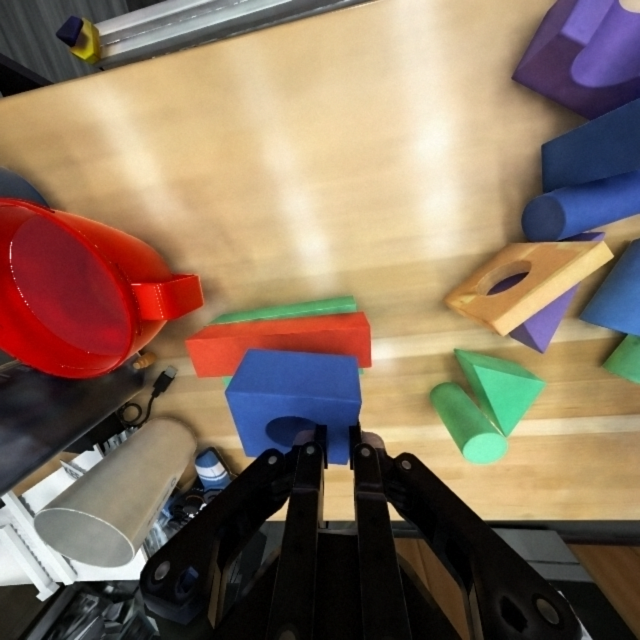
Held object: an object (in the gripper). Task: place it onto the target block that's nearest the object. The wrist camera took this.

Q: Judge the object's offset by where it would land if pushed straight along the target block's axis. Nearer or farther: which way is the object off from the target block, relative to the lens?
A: Farther
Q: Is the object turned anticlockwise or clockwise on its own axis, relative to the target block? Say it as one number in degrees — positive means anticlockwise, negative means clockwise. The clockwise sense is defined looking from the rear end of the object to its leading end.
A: -10
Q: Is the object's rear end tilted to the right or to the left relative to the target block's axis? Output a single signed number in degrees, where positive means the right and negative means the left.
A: +4
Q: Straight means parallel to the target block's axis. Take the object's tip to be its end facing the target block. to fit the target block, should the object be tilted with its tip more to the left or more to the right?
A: right
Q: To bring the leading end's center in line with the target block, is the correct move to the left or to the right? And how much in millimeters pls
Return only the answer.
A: 27.6 mm left
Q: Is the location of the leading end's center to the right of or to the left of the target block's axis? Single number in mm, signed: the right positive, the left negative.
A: +27.6
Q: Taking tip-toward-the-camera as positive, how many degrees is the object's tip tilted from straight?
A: 13 degrees
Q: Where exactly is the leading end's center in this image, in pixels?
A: (302, 387)
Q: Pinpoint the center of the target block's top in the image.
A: (277, 355)
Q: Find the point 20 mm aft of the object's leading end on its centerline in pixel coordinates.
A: (298, 410)
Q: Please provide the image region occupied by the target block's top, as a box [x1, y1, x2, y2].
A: [183, 325, 372, 379]
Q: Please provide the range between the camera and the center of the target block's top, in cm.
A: 17.4 cm
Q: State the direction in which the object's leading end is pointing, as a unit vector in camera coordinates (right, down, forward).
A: [0.06, -0.55, 0.83]
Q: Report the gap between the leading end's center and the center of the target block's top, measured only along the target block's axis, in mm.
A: 11.3
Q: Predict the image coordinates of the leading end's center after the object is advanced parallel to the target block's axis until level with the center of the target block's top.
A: (304, 378)
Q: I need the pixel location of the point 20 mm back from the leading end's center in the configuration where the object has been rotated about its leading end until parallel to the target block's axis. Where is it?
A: (298, 405)
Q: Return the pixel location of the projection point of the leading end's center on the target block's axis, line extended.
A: (273, 362)
